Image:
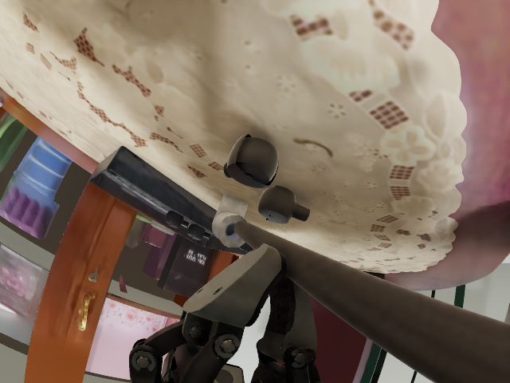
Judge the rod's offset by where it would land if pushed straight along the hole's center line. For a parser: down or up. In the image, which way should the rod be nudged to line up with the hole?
down
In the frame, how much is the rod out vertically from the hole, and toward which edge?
6.2 mm, toward the top edge
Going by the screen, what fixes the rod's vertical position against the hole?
Bring it lower
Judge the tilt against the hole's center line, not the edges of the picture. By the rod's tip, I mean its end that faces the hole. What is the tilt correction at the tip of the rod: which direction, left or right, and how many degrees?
Left, 3°
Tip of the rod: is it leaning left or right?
Right.
